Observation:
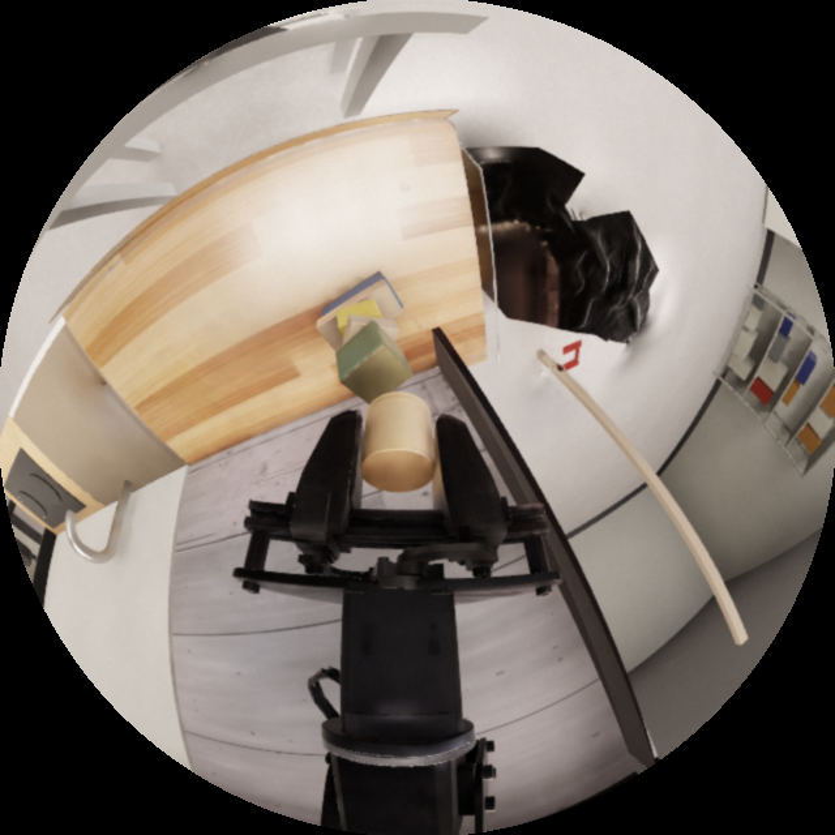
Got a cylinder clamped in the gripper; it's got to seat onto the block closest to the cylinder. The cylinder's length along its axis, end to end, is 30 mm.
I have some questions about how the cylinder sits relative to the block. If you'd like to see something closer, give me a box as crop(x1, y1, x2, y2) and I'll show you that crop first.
crop(230, 290, 460, 520)
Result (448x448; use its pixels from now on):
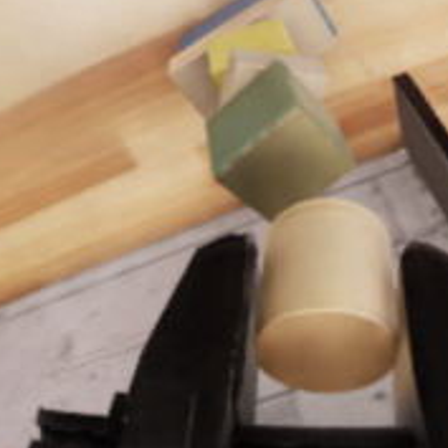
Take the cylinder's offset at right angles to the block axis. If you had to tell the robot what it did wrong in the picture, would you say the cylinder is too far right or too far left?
I'd say it's too far right.
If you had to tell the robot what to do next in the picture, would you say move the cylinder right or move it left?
I'd say move it left.
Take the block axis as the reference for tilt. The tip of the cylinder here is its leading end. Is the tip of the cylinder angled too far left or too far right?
Too far right
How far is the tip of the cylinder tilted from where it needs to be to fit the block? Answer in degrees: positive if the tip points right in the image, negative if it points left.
+15.2°
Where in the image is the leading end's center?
(328, 244)
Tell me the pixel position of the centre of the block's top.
(287, 171)
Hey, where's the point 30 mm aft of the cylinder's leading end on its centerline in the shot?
(326, 355)
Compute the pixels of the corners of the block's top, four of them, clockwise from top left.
(210, 179), (298, 103), (360, 165), (277, 230)
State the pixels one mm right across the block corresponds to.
3.8
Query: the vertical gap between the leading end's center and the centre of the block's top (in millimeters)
30.8 mm
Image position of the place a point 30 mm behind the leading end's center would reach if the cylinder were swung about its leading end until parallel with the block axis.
(368, 349)
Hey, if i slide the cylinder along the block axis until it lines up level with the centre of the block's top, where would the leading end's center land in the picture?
(299, 168)
